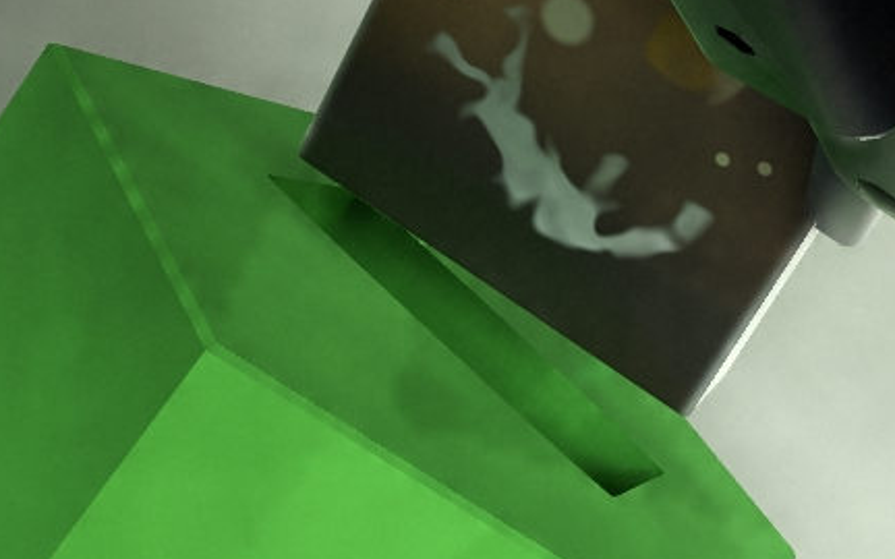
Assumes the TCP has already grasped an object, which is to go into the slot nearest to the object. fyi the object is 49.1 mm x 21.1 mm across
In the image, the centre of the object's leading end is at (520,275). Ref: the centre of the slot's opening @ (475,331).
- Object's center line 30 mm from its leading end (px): (660,34)
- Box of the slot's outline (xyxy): [260, 173, 668, 499]
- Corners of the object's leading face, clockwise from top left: (291,155), (376,147), (721,380), (685,421)
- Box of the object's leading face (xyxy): [291, 147, 721, 421]
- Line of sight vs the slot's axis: 74°
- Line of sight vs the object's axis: 73°
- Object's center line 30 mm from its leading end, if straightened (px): (694,58)
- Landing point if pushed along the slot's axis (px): (475,330)
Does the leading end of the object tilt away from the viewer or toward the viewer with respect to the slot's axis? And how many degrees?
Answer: Away, 4°
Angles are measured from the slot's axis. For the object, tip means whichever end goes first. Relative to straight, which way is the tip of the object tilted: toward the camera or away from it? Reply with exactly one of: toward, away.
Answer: away
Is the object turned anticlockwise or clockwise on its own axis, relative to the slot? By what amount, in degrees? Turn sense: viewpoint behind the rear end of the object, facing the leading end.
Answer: Anticlockwise, 7°
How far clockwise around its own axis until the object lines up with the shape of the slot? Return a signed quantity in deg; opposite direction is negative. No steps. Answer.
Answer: +7
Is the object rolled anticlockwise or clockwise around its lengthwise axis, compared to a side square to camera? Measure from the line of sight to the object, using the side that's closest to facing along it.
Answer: Clockwise
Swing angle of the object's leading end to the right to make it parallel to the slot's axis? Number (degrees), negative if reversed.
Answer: -8
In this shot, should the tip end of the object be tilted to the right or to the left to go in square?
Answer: It should be tilted to the left.
